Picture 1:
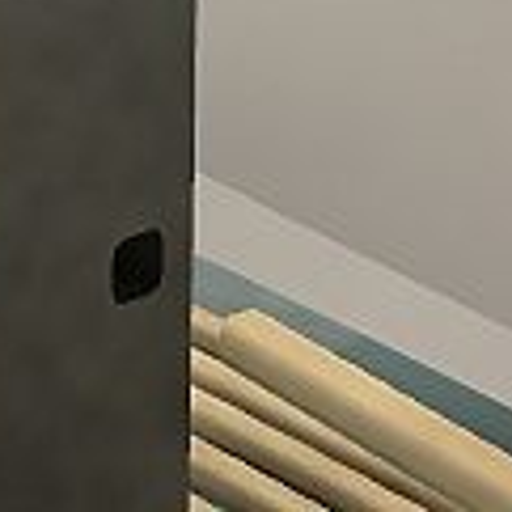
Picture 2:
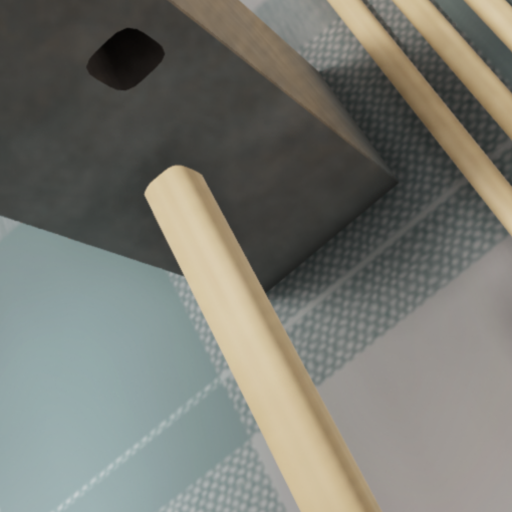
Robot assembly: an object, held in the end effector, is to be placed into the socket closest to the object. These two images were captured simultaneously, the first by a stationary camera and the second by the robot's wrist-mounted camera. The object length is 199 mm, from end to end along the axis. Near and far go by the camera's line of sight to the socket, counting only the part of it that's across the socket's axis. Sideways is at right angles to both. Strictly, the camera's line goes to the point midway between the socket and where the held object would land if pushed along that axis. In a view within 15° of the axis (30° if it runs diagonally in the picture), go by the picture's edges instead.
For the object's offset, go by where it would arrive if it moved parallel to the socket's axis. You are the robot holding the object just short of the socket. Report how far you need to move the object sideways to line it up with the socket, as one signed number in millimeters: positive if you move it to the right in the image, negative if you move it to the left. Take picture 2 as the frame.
+2 mm
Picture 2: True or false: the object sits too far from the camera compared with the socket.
True
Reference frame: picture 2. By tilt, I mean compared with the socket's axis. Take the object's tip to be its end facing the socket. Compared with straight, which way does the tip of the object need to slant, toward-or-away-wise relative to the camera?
Away from the camera
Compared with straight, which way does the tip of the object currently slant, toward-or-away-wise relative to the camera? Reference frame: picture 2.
Toward the camera
